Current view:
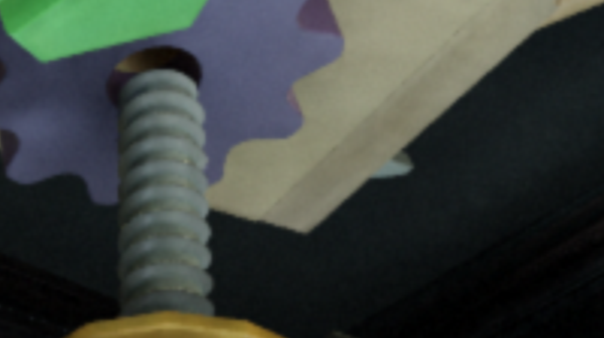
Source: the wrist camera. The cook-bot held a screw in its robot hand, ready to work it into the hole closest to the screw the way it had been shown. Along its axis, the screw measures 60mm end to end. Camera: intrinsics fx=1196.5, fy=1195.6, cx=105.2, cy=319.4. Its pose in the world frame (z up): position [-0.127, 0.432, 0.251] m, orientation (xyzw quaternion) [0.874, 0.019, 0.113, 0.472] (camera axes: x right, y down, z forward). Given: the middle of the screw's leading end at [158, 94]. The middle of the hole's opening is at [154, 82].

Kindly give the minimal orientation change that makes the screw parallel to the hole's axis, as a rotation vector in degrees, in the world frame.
[-1, 11, 0]
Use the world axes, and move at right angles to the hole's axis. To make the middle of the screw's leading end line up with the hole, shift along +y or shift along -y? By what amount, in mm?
0 mm
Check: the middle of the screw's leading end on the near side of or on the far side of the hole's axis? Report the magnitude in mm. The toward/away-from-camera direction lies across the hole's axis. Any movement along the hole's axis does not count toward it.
0 mm
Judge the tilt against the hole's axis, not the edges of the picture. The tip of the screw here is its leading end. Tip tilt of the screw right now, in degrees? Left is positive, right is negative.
-10°
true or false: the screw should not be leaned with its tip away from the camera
true
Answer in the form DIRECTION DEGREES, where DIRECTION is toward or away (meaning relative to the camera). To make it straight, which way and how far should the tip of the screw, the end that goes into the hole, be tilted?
toward 3
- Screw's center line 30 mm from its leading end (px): [161, 270]
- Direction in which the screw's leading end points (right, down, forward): [0.01, -0.84, 0.55]
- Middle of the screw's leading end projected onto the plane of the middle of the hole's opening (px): [155, 84]
